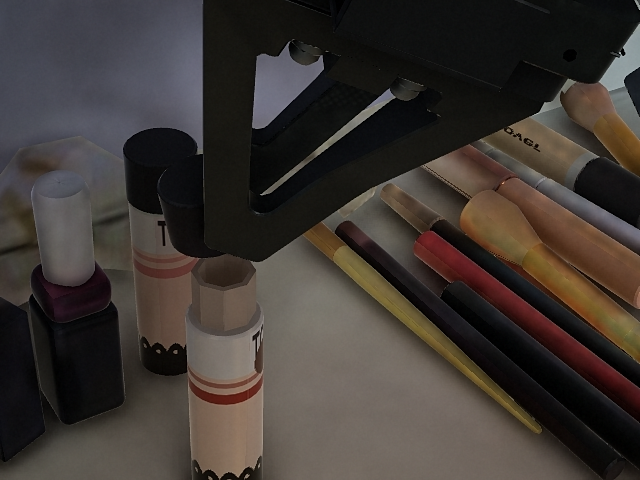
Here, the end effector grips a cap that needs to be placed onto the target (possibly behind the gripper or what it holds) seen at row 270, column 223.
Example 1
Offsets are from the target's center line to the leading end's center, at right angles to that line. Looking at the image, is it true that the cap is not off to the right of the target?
Yes
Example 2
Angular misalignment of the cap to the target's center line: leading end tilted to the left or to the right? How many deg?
Right, 9°
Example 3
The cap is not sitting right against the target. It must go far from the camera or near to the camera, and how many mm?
Near to the camera, by 3.2 mm.
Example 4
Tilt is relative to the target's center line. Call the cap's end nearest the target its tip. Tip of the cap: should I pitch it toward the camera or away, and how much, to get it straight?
Toward, 4°
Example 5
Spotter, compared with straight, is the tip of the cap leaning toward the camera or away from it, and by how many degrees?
Away from the camera, 4°
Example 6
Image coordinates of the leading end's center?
[212, 231]
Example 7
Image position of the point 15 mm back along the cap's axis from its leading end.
[200, 181]
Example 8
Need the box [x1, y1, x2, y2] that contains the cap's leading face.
[170, 204, 253, 260]
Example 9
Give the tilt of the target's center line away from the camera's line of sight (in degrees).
52°
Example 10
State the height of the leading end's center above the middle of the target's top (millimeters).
9.0 mm
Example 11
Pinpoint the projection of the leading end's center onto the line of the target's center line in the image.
[223, 239]
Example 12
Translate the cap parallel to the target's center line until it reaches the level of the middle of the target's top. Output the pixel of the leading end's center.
[212, 262]
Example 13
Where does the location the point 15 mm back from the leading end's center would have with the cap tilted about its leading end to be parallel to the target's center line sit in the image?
[210, 178]
